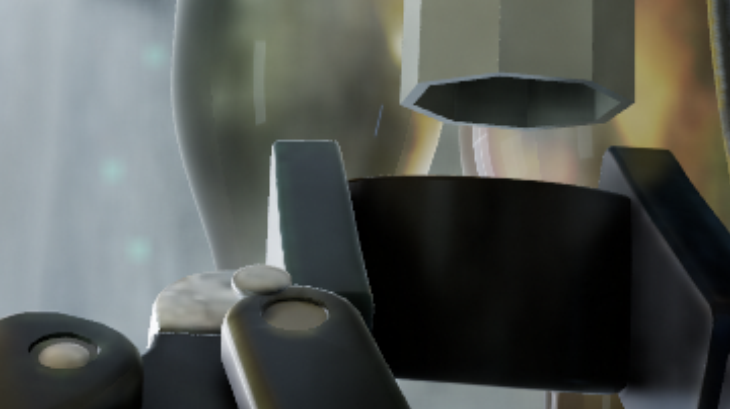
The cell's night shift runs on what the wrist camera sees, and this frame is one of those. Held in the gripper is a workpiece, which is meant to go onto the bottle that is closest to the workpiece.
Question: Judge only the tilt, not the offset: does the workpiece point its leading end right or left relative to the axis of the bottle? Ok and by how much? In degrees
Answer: 1 degree right

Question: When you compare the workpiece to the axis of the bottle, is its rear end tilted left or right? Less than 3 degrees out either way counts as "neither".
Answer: neither

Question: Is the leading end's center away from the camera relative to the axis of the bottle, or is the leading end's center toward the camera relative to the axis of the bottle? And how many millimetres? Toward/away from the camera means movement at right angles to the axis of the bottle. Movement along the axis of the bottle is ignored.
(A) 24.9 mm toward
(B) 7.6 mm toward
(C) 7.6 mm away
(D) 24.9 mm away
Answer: B

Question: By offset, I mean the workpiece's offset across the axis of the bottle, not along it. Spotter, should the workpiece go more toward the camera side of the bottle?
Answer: No

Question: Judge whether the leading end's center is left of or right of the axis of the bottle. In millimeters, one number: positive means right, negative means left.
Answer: -3.1

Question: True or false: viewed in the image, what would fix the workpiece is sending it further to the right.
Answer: True

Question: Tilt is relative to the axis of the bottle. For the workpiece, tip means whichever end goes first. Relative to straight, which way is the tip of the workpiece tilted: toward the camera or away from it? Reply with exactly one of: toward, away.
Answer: toward

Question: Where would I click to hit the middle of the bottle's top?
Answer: (513, 104)

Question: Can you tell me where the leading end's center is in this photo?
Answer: (483, 191)

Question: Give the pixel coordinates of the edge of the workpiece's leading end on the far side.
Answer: (484, 204)

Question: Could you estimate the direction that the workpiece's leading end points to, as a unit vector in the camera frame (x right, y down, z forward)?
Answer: [0.07, -0.98, 0.16]

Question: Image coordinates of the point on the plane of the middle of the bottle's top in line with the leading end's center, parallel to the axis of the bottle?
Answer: (485, 87)
